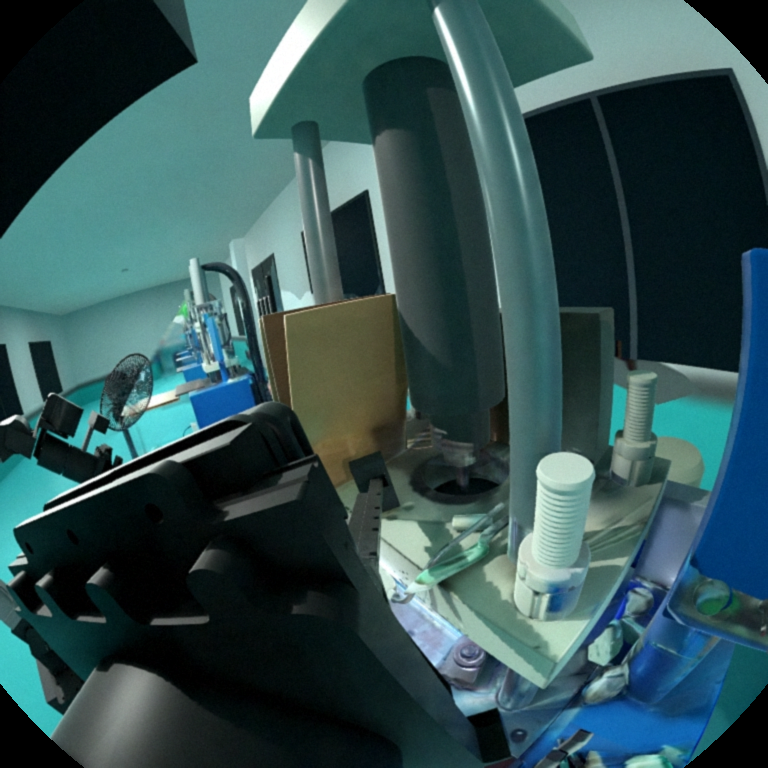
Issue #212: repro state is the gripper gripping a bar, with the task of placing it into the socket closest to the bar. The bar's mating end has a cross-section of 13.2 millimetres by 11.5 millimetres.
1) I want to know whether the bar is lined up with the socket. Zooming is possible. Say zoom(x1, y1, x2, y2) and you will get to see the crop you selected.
zoom(340, 450, 440, 550)
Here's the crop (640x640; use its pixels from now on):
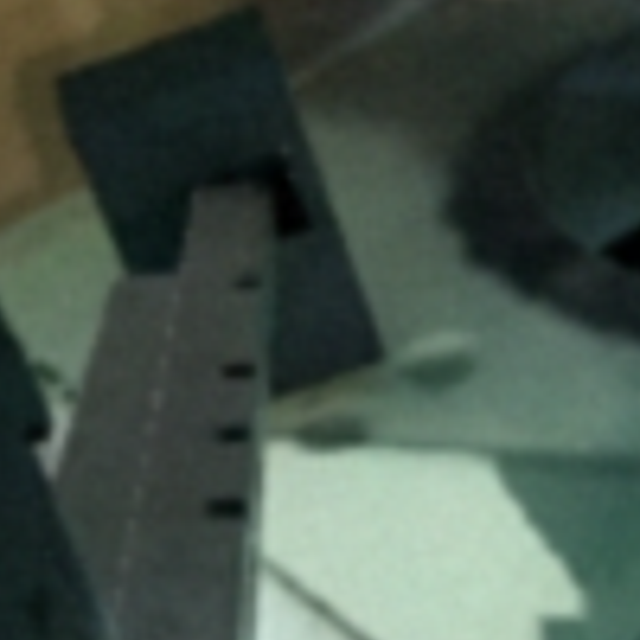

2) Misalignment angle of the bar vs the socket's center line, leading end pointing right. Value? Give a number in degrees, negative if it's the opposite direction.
+7

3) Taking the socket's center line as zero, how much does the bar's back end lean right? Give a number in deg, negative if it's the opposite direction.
-7

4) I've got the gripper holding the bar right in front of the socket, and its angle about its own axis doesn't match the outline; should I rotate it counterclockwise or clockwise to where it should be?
Rotate it 15° counterclockwise.

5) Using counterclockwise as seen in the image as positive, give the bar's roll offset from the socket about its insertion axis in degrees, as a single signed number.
-15

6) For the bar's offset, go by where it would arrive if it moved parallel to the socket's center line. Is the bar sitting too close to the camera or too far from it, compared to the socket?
Too close

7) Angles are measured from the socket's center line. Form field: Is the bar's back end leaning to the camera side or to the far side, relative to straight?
The back end leans 18° to the camera side.

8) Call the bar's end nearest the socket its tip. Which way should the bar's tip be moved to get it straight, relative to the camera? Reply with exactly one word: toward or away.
toward
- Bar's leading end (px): [236, 222]
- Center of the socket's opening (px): [257, 205]
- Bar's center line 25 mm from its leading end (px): [230, 268]
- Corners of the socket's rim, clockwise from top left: [199, 181], [284, 151], [312, 228], [230, 259]
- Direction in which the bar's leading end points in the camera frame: [0.01, 0.02, 1.00]
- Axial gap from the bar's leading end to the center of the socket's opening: 9 mm
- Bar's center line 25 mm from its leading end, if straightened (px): [266, 306]
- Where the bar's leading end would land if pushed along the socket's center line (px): [226, 194]
